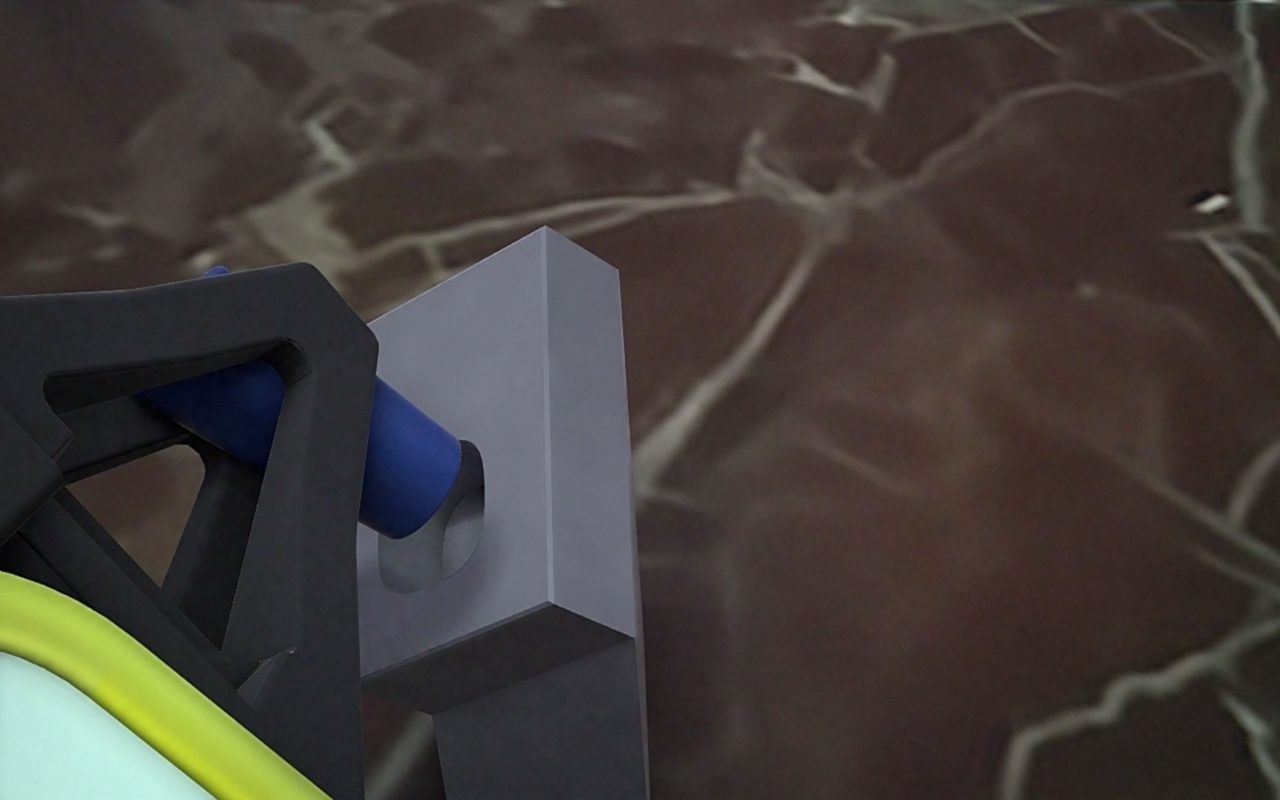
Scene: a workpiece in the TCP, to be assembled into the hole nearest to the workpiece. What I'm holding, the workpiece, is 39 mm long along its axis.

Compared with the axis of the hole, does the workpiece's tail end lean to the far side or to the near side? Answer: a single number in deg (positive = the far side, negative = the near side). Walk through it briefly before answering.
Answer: Leading end at [422, 487]
20 mm back along its center line: [301, 410]
If it were straight, that would be at [306, 434]
The difference has a component of 18.8 px to the far side
At about 4.46 px/mm, that's 18.8 / 4.46 = 4.2 mm
Its tail end leans asin(4.2 / 20) = 12° that way, so its leading end points to the near side
So: 12
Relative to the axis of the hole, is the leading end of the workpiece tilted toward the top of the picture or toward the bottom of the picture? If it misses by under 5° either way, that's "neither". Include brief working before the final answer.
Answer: Leading end at [422, 487]
20 mm back along its center line: [301, 410]
If it were straight, that would be at [306, 434]
The difference has a component of 20.9 px toward the top of the picture
At about 8.01 px/mm, that's 20.9 / 8.01 = 2.6 mm
Its tail end leans asin(2.6 / 20) = 7° that way, so its leading end points toward the bottom of the picture
So: down
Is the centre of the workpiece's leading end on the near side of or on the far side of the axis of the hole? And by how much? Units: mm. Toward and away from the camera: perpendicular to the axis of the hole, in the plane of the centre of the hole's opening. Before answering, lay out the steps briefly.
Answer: Leading end at [422, 487], hole at [430, 516]
Gap along the axis ≈ 14.0 mm
Pushed straight in, it lands at [497, 521]
Its miss has a component of 63.1 px to the near side
Scale that way ≈ 4.54 px/mm
Offset = 63.1 / 4.54 = 13.9 mm
So: near side, 13.9 mm
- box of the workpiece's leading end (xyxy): [383, 435, 462, 541]
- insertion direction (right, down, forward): [0.65, 0.36, 0.67]
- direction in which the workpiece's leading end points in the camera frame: [0.71, 0.51, 0.48]
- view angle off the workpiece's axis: 65°
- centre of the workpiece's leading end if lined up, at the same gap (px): [356, 484]
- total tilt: 14°
